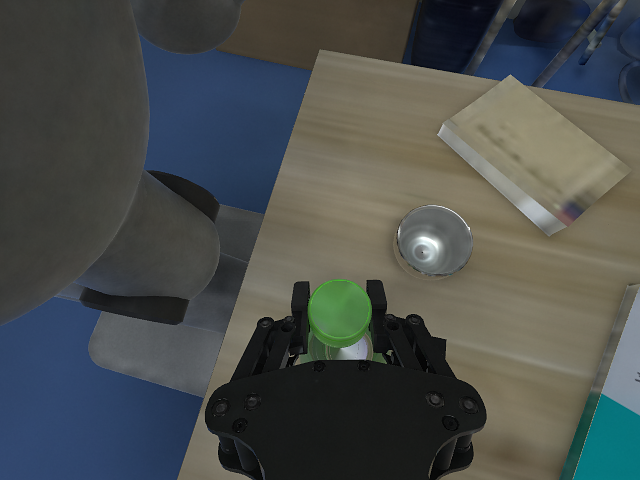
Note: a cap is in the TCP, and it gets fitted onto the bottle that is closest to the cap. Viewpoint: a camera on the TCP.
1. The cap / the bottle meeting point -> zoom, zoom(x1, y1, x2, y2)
zoom(240, 250, 450, 460)
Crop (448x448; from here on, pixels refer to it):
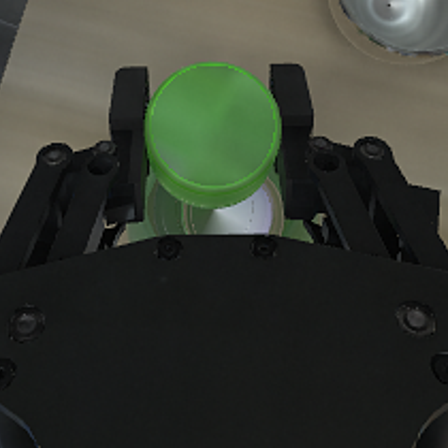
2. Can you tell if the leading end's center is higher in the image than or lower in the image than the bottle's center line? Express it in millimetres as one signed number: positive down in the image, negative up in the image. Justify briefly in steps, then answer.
Leading end at (210, 143), bottle at (234, 213)
Gap along the axis ≈ 17.7 mm
Pushed straight on, it lands at (209, 148)
Its miss has a component of 64.9 px up in the image
Scale that way ≈ 4.07 px/mm
Offset = 64.9 / 4.07 = 15.9 mm
Answer: -15.9
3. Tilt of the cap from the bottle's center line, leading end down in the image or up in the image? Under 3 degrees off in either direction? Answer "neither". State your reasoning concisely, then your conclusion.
Leading end at (210, 143)
10 mm back along its center line: (210, 131)
If it were straight, that would be at (211, 139)
The difference has a component of 7.4 px up in the image
At about 4.58 px/mm, that's 7.4 / 4.58 = 1.6 mm
Its tail end leans asin(1.6 / 10) = 9° that way, so its leading end points down in the image
Answer: Down
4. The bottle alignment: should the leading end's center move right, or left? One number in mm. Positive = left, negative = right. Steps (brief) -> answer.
Leading end at (210, 143), bottle at (234, 213)
Gap along the axis ≈ 17.7 mm
Pushed straight on, it lands at (209, 148)
Its miss has a component of 23.5 px left
Scale that way ≈ 3.93 px/mm
Offset = 23.5 / 3.93 = 6.0 mm
Answer: -6.0
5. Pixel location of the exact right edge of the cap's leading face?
(275, 142)
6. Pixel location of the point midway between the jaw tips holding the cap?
(209, 103)
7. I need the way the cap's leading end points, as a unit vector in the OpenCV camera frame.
[0.05, 0.45, 0.89]
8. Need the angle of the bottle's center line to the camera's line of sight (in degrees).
3 degrees
